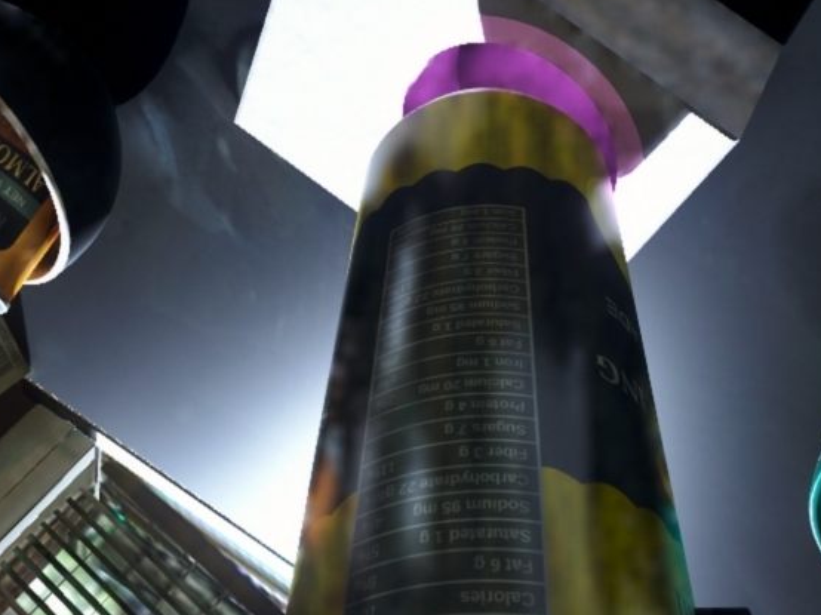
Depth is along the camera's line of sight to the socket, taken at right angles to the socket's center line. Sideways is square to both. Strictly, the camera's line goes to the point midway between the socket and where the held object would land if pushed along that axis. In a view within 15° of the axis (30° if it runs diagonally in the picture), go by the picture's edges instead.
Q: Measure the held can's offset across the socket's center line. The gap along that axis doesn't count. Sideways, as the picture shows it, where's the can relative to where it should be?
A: Too far right
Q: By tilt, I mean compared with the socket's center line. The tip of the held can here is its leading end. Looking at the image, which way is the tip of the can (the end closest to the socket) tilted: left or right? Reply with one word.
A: left
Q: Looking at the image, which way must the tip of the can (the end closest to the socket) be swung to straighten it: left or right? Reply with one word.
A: right
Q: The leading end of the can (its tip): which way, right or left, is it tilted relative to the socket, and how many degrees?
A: Left, 21.2°
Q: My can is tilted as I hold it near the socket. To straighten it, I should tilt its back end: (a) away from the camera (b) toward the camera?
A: a
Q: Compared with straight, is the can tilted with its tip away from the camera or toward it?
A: It's tilted with its tip away from the camera.
